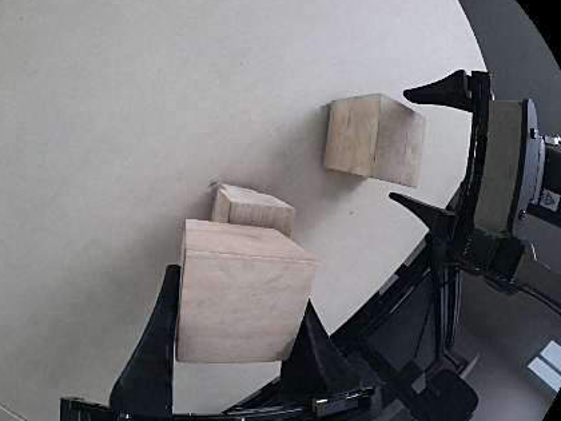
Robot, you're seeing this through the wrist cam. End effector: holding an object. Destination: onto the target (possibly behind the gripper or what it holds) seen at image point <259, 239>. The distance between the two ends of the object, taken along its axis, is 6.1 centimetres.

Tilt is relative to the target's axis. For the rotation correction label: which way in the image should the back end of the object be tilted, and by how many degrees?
Right, 2.6°

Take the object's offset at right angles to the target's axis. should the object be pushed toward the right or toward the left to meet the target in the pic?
toward the right

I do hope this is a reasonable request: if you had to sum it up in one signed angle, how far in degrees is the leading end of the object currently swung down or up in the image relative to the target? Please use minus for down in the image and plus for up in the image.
-5.4°

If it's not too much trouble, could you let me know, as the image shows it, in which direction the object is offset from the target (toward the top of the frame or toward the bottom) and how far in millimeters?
Toward the bottom of the frame, 14 mm

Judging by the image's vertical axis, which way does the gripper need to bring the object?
Up

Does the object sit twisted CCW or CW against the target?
It sits twisted 1.6° CW.
